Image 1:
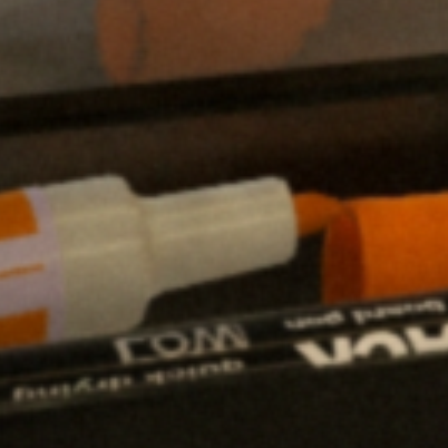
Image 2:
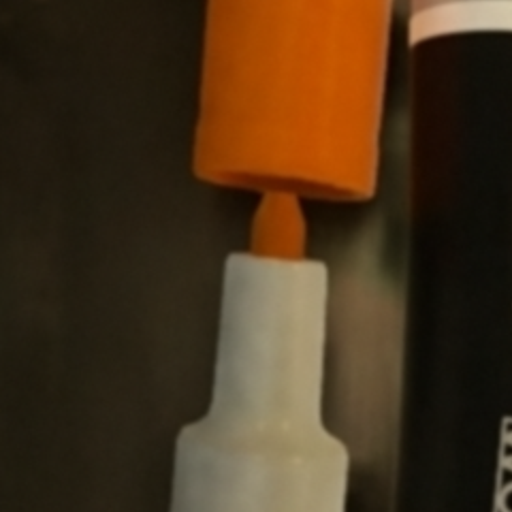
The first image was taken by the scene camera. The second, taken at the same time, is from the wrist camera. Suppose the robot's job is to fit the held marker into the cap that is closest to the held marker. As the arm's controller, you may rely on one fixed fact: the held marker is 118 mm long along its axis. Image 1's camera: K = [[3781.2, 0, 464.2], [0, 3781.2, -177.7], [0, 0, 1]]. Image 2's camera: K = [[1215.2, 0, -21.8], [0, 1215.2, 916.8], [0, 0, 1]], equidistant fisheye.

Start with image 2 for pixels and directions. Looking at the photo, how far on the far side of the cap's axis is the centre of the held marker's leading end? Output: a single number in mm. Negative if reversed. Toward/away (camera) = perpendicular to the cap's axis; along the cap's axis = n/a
-9.3

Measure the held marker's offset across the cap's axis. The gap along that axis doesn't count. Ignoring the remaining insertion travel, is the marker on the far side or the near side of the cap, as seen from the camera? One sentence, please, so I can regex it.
It is on the near side.

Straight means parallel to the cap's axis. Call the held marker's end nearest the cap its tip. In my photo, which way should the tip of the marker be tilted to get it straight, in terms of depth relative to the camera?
Away from the camera

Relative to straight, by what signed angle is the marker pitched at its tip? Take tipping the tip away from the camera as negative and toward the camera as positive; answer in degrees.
+6°
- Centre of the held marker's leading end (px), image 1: [339, 208]
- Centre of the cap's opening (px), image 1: [344, 280]
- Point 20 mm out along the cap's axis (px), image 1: [172, 284]
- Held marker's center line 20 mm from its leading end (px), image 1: [167, 232]
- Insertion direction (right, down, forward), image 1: [0.95, 0.01, 0.33]
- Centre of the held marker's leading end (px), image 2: [280, 192]
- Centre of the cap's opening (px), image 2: [282, 185]
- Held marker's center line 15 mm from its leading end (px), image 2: [271, 346]
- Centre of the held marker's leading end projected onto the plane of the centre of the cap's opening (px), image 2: [282, 174]
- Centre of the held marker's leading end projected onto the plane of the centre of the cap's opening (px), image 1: [355, 207]
